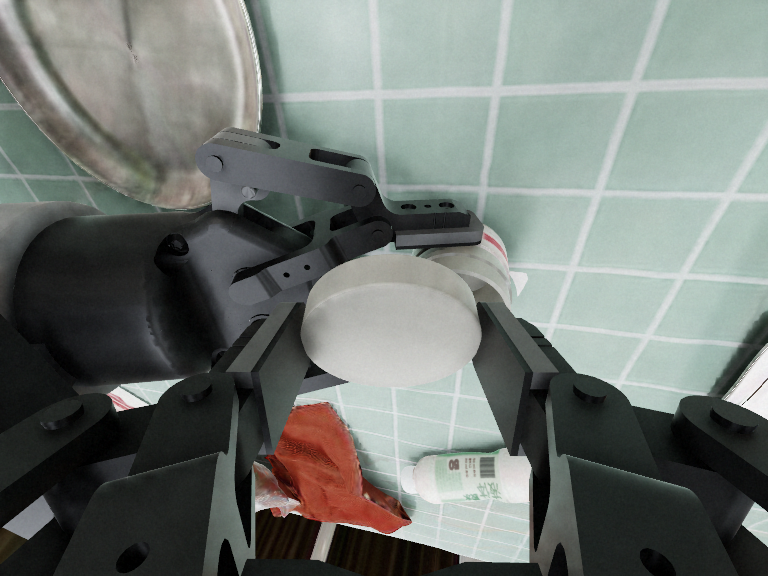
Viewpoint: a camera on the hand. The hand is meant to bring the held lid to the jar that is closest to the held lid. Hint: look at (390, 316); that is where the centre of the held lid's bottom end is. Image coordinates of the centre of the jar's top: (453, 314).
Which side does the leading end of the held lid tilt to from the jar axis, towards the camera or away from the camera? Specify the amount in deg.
9 deg towards

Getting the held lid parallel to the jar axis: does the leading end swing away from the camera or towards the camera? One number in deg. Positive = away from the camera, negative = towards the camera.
+9

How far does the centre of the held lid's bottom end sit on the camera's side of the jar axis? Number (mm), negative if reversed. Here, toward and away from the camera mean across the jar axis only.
+20.6

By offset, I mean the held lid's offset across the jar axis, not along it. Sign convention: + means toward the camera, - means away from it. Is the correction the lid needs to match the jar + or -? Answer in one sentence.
The correction is -.

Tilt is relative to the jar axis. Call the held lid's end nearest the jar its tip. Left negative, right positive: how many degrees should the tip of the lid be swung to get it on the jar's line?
12°

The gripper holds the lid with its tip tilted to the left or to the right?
The tip is tilted to the left.

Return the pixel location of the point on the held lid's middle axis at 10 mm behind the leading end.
(390, 342)

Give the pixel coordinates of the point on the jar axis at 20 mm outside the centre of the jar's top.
(450, 349)

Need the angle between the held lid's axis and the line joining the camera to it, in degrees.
52

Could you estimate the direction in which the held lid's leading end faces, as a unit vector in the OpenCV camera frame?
[0.01, -0.73, 0.69]

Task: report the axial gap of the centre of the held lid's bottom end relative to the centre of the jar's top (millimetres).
30.5

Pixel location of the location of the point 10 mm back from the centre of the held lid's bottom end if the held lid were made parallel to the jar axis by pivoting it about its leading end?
(383, 338)

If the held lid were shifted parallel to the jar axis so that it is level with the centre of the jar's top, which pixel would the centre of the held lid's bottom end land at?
(406, 265)

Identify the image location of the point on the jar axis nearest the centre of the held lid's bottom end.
(448, 371)
